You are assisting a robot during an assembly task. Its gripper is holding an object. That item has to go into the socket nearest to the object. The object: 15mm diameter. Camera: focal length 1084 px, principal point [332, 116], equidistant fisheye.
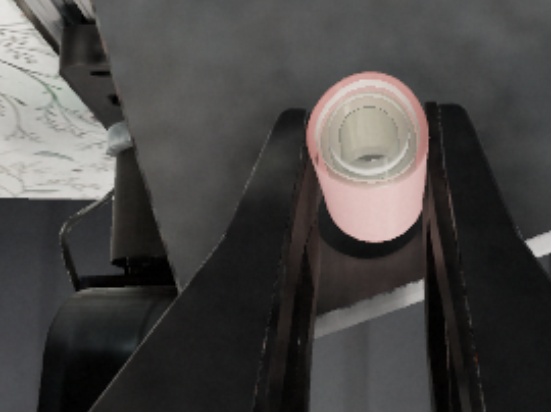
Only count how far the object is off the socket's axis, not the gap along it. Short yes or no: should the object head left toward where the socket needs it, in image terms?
Yes
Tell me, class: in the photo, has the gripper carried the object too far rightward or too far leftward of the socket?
It has carried it too far rightward.
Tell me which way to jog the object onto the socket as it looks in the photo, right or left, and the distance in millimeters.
Left, 1 millimeter
